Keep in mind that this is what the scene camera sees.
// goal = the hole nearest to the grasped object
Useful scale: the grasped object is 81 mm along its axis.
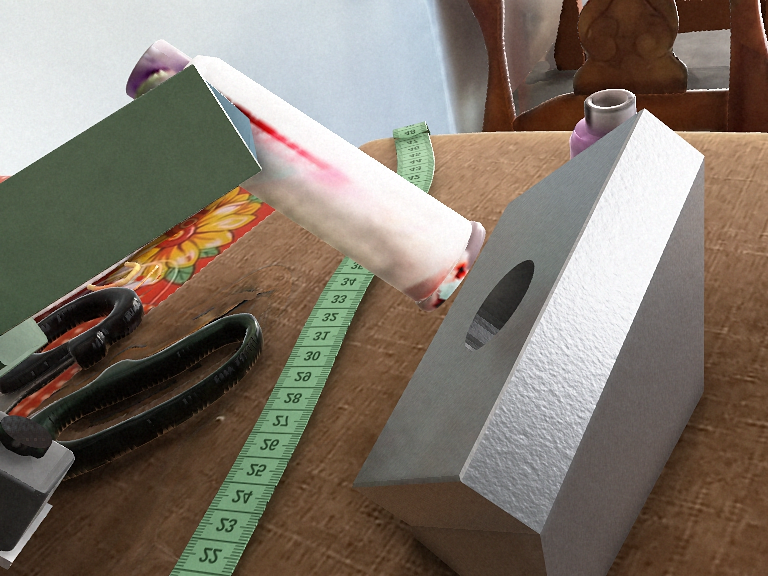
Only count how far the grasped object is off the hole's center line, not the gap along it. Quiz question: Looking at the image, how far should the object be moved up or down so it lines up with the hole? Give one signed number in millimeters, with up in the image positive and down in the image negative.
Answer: -0.7 mm
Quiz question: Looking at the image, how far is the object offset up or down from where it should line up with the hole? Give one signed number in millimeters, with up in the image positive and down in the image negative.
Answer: +0.7 mm
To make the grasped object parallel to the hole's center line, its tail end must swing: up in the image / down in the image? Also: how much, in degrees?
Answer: Up, 1 degree
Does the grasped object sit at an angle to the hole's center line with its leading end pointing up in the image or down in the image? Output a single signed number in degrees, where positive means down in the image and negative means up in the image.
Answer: -1
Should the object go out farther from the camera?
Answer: Yes
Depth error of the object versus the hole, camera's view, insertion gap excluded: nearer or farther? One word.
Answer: nearer
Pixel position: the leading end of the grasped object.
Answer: (455, 269)
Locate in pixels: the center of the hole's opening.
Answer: (498, 305)
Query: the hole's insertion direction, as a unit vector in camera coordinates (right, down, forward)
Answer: [0.81, 0.57, 0.16]
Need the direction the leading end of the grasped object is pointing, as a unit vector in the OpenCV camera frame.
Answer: [0.82, 0.55, 0.17]
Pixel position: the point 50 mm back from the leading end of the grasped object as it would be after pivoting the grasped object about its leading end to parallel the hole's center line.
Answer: (273, 139)
